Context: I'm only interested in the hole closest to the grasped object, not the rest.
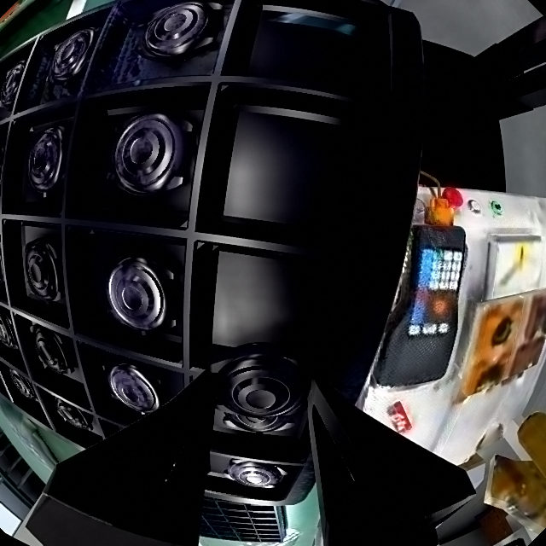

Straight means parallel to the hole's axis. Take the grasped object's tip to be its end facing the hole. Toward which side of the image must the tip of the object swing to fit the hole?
Right
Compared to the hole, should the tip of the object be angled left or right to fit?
Right.
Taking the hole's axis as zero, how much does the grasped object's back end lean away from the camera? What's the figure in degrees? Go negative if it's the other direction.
8
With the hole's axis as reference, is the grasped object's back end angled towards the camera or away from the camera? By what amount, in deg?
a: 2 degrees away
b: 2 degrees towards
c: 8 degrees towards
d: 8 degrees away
d
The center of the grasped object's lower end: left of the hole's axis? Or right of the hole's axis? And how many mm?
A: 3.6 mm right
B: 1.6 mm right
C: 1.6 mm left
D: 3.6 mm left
C
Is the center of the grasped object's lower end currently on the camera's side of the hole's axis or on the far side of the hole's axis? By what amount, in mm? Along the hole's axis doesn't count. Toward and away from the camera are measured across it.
21.6 mm to the far side
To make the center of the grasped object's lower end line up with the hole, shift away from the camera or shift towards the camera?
Towards
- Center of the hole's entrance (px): [271, 325]
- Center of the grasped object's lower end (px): [261, 376]
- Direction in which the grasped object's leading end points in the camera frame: [-0.02, -0.39, 0.92]
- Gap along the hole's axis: 6.1 mm
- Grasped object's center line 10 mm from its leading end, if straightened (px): [259, 391]
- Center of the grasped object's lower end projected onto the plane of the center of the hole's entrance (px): [262, 368]
